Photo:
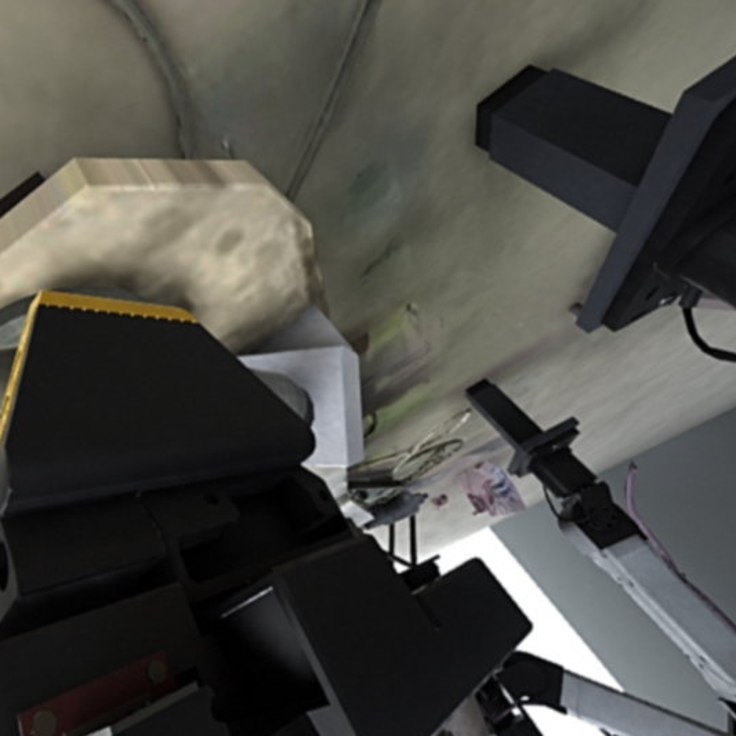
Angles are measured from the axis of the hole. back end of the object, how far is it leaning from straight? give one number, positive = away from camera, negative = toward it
+24°

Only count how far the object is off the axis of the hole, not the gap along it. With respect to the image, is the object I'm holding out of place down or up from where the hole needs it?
up

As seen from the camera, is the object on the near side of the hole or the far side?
near

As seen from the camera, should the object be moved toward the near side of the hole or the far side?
far

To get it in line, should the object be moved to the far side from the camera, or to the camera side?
To the far side from the camera, 4.9 mm.
